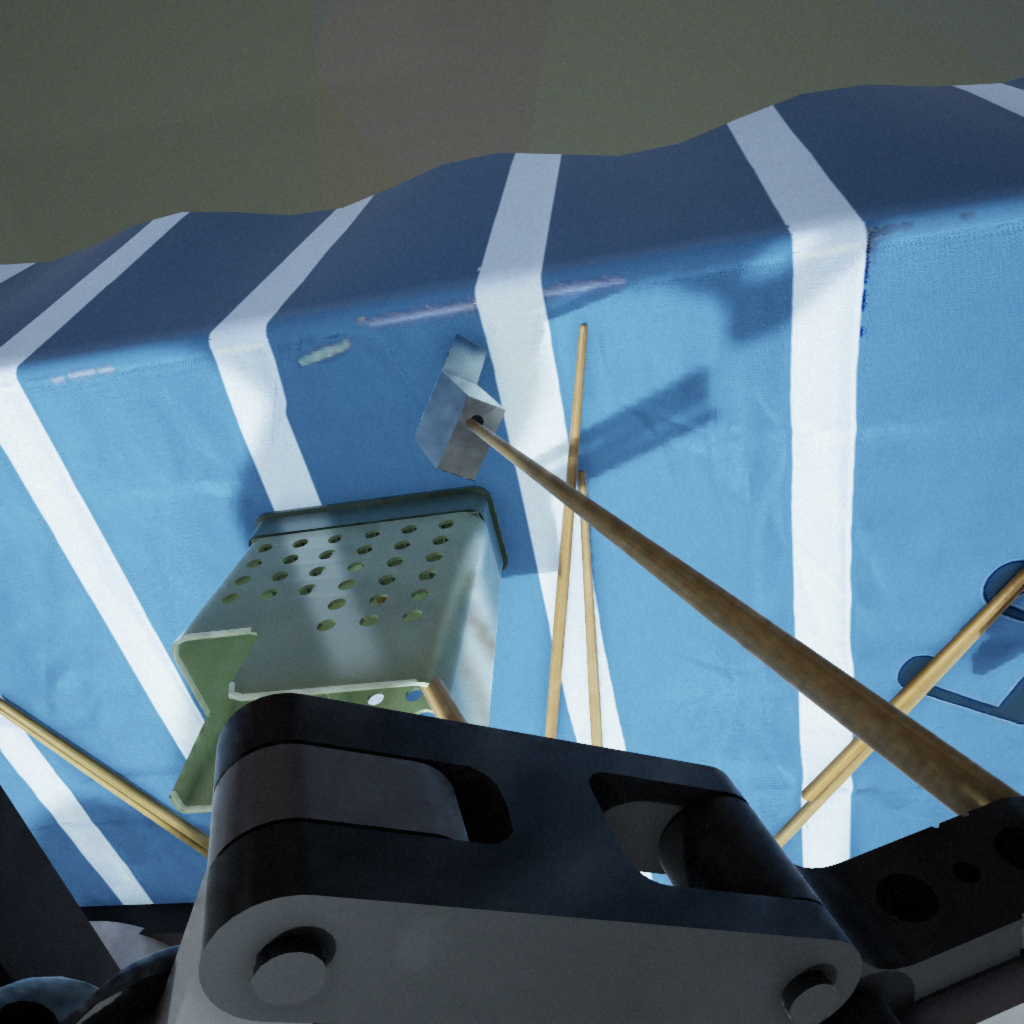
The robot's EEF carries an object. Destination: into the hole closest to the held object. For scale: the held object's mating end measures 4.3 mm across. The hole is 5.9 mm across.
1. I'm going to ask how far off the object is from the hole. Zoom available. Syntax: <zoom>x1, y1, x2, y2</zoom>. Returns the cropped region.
<zoom>400, 380, 500, 480</zoom>
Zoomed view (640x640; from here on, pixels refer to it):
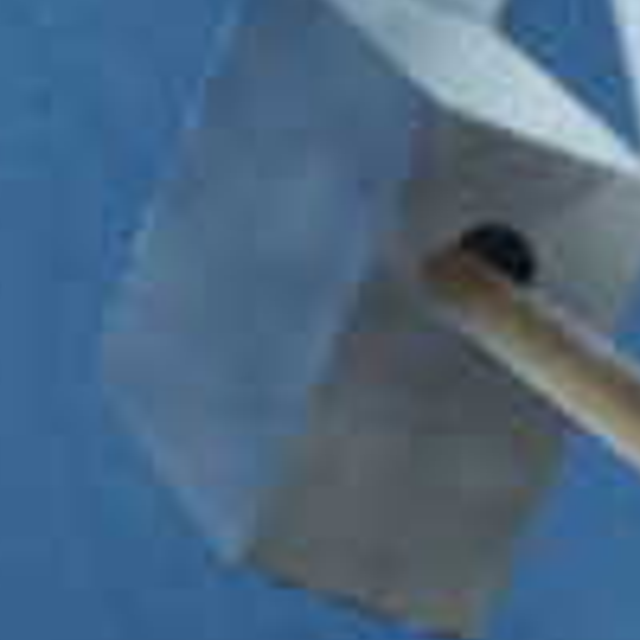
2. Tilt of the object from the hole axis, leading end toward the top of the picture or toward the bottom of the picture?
down
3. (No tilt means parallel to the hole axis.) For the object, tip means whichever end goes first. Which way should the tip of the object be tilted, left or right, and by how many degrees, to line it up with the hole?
Right, 2 degrees
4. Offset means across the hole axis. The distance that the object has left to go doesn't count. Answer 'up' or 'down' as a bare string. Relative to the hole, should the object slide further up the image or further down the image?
down
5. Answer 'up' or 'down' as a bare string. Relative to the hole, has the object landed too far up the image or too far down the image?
up
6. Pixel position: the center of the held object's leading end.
(438, 267)
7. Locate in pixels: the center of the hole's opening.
(489, 271)
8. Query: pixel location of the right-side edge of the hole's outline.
(535, 265)
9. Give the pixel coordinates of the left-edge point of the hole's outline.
(442, 276)
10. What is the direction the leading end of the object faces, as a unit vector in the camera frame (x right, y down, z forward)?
[-0.38, -0.34, 0.86]
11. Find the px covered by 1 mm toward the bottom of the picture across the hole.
15.7
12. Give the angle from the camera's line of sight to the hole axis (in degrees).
26°
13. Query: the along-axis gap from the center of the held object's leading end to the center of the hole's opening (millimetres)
2.4 mm
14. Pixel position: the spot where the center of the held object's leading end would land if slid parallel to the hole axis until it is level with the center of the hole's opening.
(426, 255)
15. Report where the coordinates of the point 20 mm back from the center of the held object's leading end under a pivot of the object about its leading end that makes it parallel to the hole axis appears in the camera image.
(543, 375)
